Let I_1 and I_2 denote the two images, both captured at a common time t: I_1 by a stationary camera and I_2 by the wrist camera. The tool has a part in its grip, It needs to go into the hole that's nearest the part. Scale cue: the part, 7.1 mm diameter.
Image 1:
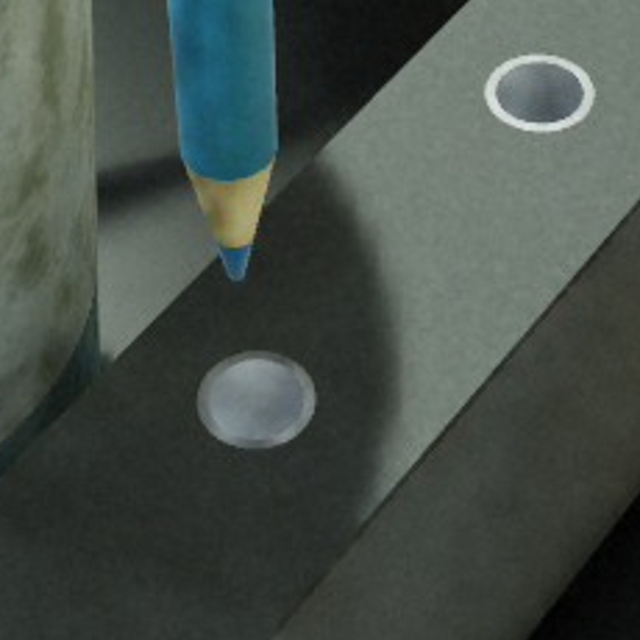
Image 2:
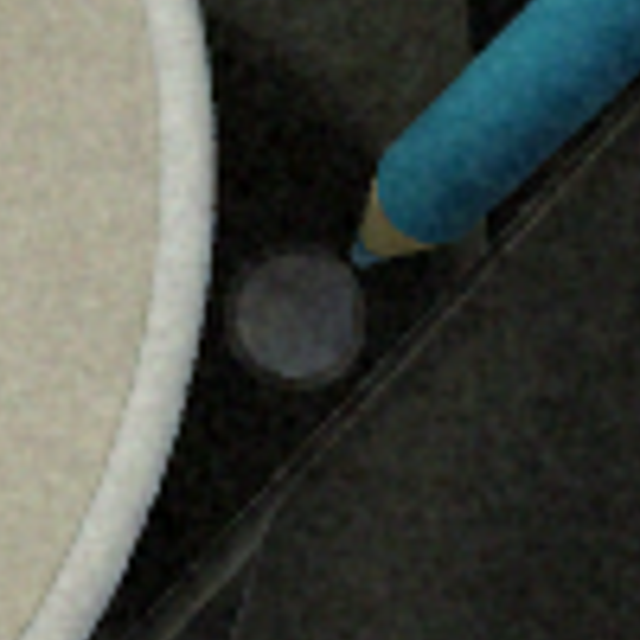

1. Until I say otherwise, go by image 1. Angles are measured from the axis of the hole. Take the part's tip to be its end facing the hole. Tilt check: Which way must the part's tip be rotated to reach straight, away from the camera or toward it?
The tip must be rotated 2° away from the camera.

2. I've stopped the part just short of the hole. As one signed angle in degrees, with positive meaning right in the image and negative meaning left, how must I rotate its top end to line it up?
-2°
